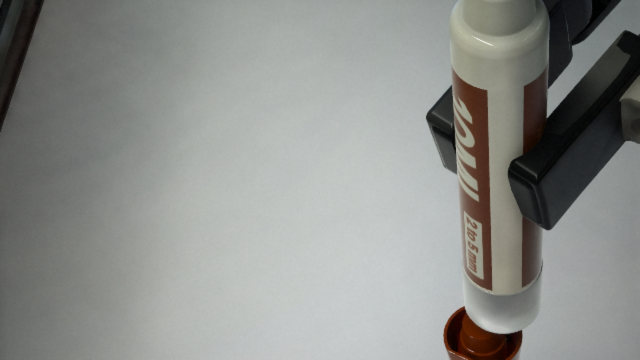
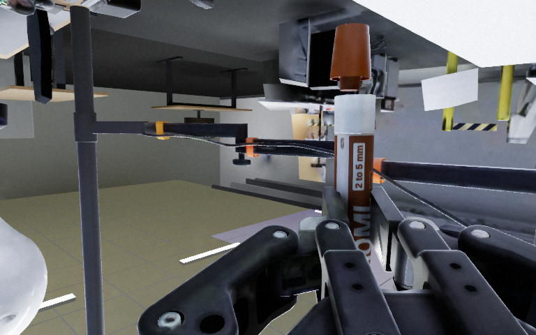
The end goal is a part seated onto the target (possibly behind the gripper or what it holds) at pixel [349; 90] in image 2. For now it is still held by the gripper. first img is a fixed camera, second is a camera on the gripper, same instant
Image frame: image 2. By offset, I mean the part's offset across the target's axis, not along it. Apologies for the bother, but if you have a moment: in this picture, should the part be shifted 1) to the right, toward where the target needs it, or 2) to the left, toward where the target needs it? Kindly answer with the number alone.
2

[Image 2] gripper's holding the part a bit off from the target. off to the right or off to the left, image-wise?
to the right

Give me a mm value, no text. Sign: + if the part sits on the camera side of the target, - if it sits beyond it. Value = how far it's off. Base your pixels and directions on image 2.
5.8

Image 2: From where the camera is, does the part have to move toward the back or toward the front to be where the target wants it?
back

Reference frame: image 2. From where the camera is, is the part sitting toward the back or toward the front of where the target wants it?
front
